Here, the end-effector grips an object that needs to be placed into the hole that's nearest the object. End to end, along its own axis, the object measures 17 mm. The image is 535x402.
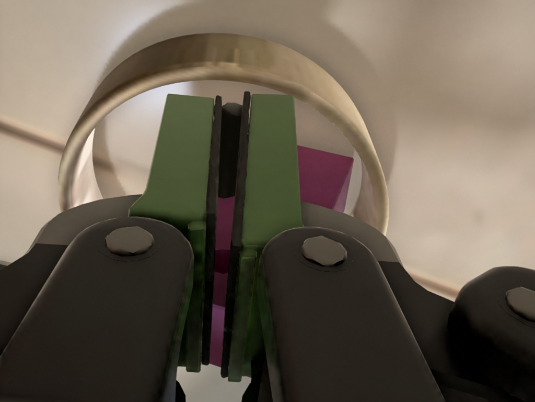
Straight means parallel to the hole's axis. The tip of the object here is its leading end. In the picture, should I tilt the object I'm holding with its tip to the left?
No
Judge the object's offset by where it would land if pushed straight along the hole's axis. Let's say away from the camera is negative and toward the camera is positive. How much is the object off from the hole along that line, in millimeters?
-3.9 mm
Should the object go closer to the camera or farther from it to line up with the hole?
Closer
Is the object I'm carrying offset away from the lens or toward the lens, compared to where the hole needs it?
It's offset away from the lens.
